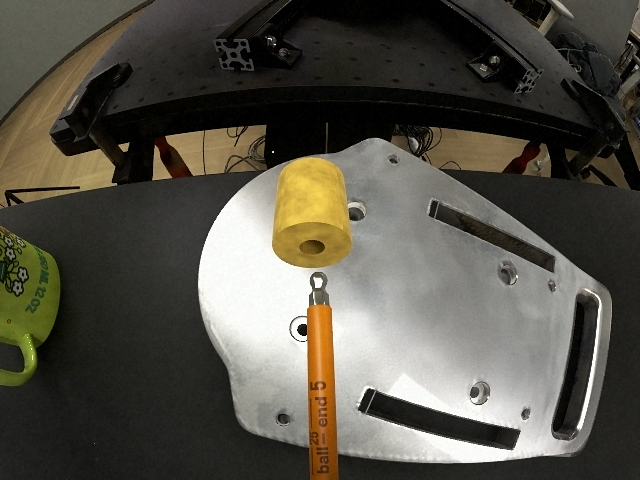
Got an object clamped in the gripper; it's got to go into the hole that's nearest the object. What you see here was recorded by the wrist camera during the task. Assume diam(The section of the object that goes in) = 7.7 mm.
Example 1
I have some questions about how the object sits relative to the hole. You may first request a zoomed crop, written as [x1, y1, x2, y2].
[260, 220, 390, 350]
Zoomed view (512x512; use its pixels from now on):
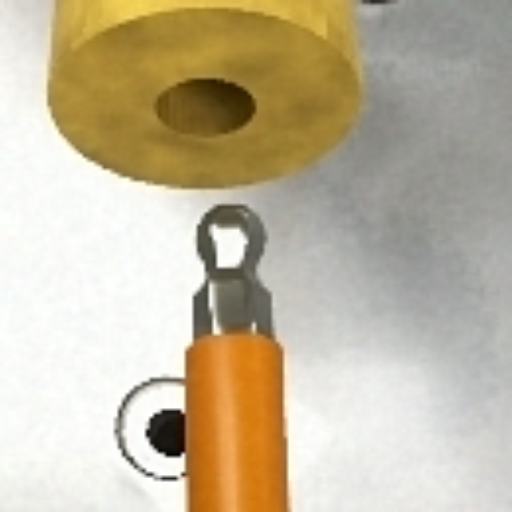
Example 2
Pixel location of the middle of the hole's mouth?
(205, 108)
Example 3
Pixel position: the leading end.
(230, 212)
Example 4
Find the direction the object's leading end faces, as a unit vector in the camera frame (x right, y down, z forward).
[-0.03, -0.85, 0.53]
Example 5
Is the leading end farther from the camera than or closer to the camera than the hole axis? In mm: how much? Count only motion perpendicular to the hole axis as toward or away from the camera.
0 mm
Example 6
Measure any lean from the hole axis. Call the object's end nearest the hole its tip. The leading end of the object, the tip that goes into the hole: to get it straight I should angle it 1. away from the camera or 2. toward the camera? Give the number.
1
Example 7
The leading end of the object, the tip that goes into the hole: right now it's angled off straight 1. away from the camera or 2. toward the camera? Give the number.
2
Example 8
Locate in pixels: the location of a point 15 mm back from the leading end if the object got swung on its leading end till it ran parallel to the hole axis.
(235, 381)
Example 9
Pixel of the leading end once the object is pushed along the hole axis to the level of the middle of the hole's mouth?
(226, 110)
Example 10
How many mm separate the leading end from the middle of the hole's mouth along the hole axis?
10 mm
